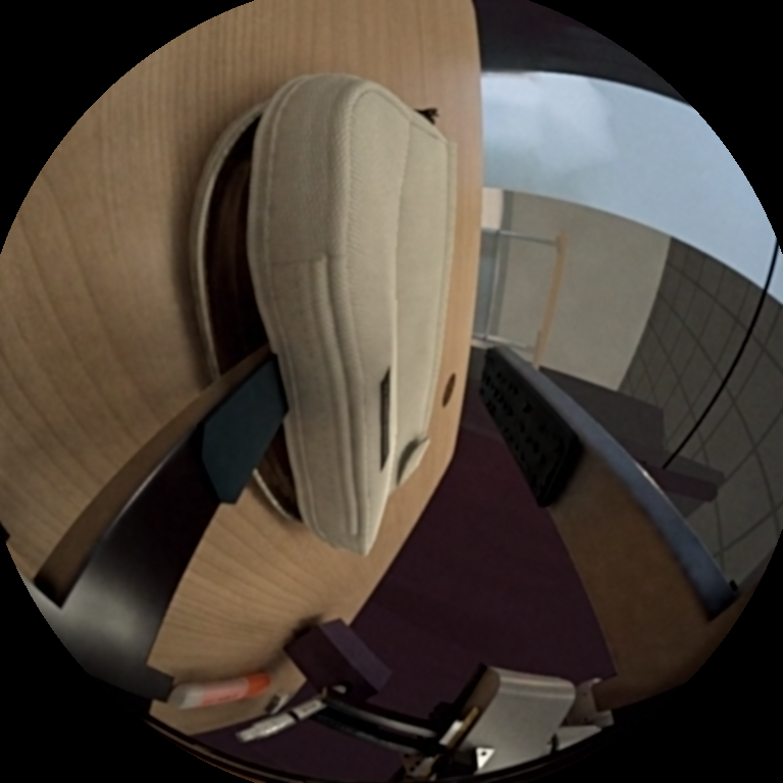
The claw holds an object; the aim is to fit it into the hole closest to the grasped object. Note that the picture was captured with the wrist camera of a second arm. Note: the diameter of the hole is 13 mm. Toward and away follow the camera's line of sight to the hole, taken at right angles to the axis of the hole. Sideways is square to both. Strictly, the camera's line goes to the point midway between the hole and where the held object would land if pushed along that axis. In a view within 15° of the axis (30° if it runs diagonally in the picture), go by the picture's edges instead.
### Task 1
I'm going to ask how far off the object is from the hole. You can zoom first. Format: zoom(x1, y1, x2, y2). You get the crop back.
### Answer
zoom(310, 640, 420, 750)
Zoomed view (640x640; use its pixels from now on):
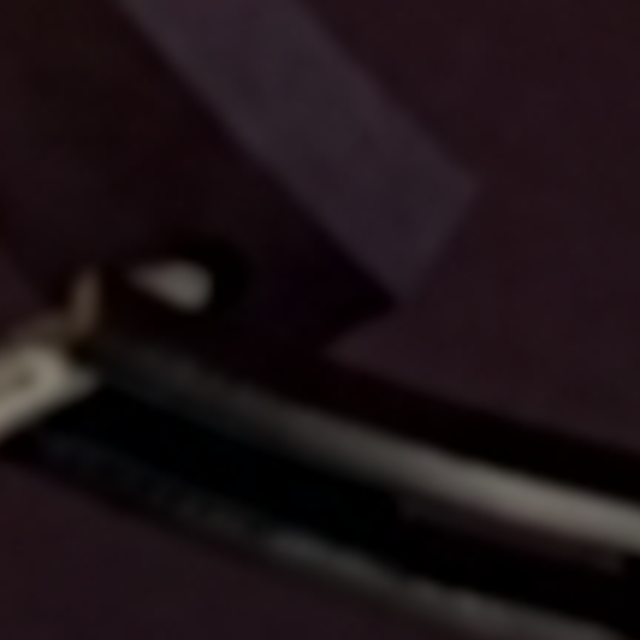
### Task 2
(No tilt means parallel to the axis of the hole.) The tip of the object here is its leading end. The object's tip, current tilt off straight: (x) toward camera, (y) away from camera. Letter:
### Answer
y
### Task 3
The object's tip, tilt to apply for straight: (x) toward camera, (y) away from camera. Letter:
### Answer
x
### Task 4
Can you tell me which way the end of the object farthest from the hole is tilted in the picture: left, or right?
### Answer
Left
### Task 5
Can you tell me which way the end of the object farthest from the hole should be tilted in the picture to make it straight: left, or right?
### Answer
Right
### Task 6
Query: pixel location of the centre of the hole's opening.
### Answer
(205,274)
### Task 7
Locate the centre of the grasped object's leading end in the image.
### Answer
(199,276)
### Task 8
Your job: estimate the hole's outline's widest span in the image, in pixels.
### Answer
85
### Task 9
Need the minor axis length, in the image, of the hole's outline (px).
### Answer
65
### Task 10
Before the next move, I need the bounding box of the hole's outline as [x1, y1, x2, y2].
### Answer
[164, 240, 247, 307]
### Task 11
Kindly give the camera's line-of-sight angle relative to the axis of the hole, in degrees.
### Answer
29
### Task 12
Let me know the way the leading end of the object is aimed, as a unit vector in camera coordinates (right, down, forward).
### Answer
[0.19, 0.67, 0.72]
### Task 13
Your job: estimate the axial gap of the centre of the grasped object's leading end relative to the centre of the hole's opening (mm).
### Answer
1.9
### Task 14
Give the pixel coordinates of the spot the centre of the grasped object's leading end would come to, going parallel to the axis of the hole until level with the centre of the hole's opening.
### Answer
(203,272)
